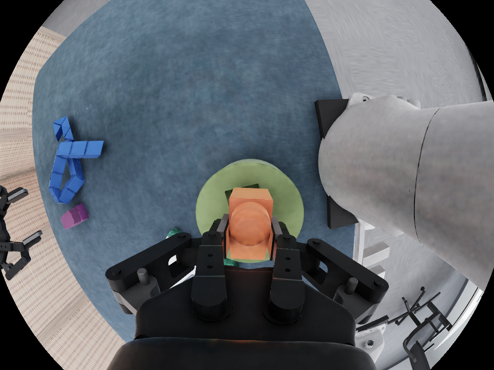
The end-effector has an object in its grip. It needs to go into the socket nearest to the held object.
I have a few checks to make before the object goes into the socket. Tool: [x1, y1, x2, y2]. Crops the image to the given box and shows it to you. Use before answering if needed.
[190, 140, 310, 260]
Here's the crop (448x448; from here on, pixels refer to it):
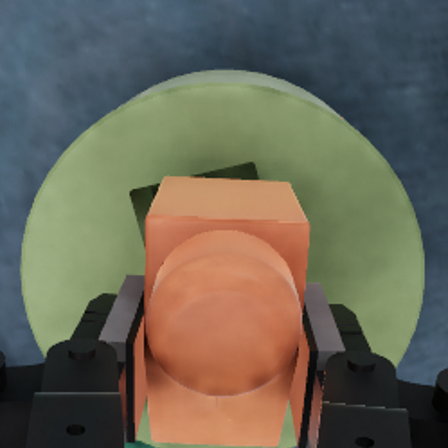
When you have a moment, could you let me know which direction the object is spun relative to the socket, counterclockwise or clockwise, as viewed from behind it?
Clockwise
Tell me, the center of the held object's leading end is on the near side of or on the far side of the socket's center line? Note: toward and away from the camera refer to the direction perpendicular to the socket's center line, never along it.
Near side
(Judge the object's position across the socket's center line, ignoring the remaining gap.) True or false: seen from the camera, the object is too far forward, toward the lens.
True
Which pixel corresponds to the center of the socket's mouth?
(221, 291)
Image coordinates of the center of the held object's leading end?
(222, 301)
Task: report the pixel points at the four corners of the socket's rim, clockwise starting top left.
(128, 190), (254, 160), (306, 381), (191, 404)
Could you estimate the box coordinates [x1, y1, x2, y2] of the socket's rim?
[128, 160, 306, 404]
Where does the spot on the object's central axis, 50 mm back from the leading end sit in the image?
(216, 401)
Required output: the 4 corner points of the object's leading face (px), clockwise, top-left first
(163, 175), (292, 181), (274, 410), (159, 404)
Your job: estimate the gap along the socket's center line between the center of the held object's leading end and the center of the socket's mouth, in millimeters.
11.0 mm
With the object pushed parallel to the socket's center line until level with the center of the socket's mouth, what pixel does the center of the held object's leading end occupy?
(223, 285)
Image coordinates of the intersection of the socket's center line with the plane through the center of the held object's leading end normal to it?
(220, 308)
